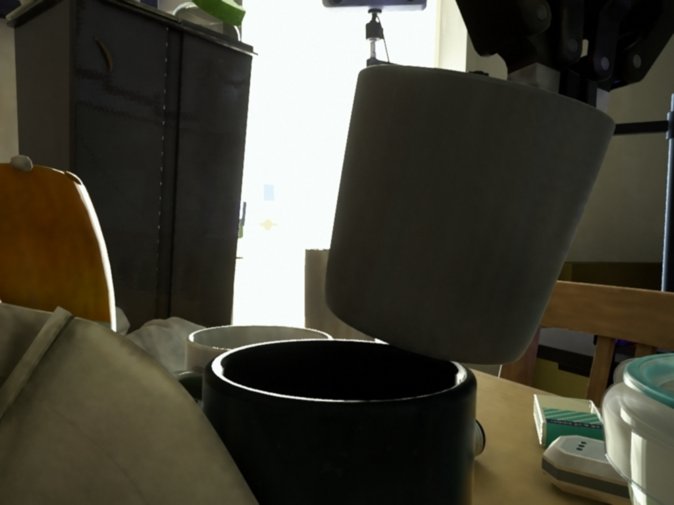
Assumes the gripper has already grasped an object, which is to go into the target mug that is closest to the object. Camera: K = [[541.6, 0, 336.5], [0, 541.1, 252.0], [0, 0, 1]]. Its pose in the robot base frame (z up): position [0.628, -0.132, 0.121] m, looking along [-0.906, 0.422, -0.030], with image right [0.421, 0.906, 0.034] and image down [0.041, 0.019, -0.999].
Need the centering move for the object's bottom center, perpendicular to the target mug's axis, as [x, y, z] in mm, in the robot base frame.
[-2.1, -32.5, 0.0]

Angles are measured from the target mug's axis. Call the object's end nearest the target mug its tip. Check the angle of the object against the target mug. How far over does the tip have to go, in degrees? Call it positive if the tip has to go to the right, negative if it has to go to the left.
+12°

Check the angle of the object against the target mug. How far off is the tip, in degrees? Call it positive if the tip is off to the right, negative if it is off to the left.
-12°

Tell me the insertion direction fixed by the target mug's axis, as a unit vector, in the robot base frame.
[0.00, 0.00, -1.00]

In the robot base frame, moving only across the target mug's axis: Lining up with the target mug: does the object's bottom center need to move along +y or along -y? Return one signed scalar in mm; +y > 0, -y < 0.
-32.5

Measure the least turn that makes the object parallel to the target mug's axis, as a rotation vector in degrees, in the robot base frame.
[7, -12, 0]

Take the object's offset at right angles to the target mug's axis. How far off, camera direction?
14.5 mm too far from the camera.

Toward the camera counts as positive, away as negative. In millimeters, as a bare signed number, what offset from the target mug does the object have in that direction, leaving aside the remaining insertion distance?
-14.5

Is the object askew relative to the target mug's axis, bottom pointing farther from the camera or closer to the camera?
Farther

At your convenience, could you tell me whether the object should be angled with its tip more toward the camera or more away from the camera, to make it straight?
Toward
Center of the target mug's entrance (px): [340, 363]
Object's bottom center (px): [421, 323]
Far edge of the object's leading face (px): [418, 300]
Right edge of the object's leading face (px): [519, 348]
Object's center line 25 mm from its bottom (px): [438, 260]
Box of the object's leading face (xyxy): [325, 291, 522, 366]
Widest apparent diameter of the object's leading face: 205 px
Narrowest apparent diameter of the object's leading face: 52 px
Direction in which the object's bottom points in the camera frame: [-0.23, 0.96, 0.17]
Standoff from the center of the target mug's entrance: 13.6 mm
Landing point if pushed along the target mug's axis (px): [419, 359]
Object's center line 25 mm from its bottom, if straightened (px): [423, 257]
